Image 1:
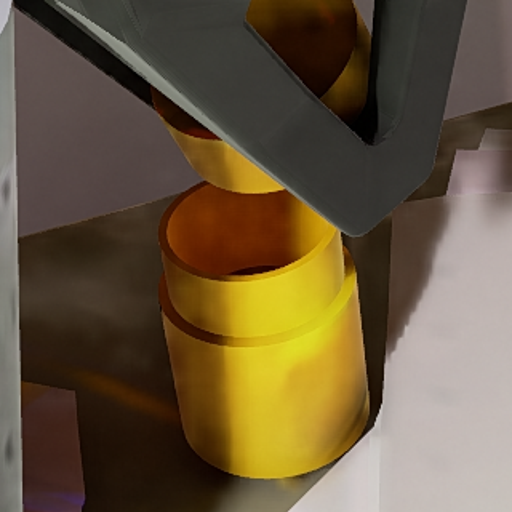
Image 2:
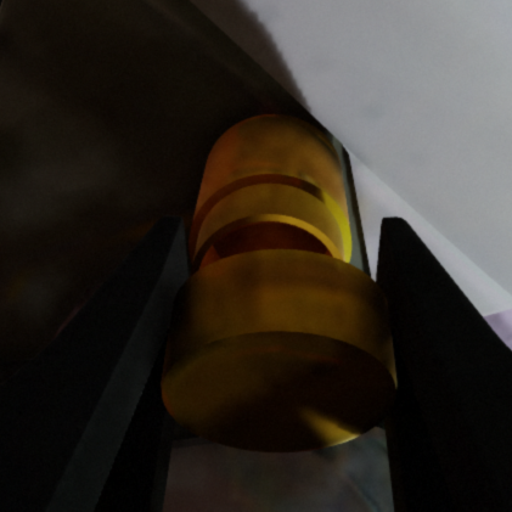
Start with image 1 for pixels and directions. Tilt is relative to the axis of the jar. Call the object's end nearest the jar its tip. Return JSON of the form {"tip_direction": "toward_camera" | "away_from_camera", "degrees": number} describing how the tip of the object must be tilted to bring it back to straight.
{"tip_direction": "toward_camera", "degrees": 12}
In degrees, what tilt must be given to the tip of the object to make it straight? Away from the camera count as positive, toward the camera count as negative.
-12°
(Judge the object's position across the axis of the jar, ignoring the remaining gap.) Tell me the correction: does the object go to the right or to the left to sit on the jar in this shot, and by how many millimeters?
To the left, 6.6 millimeters
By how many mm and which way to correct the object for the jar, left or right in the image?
6.6 mm left
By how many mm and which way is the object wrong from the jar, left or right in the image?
6.6 mm right
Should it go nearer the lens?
Yes
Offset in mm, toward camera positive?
-2.2 mm
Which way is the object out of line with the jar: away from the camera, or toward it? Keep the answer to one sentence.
It is out of line away from the camera.
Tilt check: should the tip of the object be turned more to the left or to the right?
left
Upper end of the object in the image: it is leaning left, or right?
left
